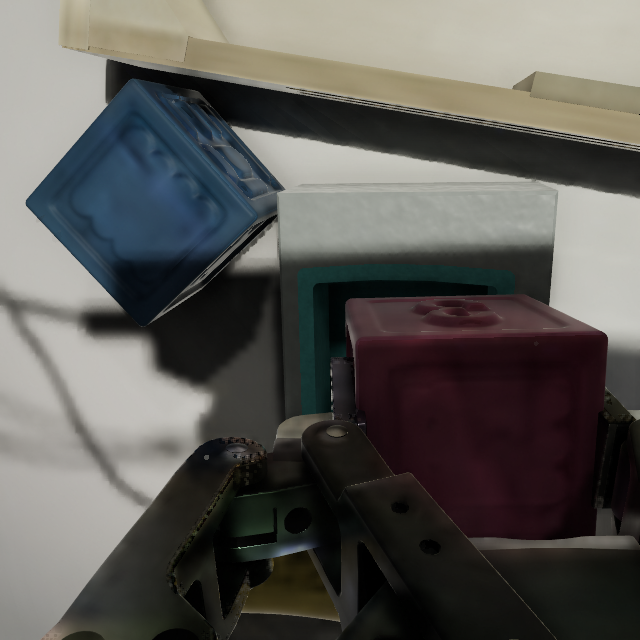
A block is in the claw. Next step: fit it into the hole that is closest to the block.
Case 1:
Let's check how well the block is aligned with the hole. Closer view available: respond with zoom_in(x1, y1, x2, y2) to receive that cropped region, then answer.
zoom_in(250, 190, 640, 580)
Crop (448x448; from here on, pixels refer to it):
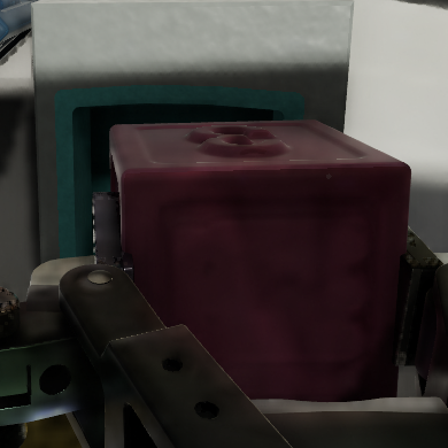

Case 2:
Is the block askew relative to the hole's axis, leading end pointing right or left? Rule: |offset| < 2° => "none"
Left

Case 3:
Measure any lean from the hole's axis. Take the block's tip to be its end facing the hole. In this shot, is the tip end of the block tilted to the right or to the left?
It's tilted to the left.

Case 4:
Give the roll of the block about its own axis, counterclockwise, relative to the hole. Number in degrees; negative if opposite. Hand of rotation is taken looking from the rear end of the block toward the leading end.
+1

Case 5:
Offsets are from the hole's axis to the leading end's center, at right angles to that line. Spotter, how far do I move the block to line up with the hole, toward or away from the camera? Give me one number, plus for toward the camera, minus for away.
-2 mm

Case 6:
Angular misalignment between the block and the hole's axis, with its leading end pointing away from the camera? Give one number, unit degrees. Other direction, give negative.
+5

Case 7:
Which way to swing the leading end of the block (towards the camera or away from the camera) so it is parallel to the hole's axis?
Towards

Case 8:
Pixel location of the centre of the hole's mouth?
[174, 206]

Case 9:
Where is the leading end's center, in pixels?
[212, 222]

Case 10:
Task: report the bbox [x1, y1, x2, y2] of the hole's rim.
[71, 102, 285, 306]

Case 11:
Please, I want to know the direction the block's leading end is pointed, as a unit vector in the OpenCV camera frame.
[0.00, -0.19, 0.98]

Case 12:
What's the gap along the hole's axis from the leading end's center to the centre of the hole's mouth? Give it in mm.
15 mm

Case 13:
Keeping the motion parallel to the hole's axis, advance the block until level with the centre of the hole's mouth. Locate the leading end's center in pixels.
[212, 202]

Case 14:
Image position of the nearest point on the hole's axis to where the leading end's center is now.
[171, 225]

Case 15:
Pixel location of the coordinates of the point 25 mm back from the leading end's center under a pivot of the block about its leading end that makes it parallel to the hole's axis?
[213, 262]

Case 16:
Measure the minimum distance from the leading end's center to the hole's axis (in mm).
11

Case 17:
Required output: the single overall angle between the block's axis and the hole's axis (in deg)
11
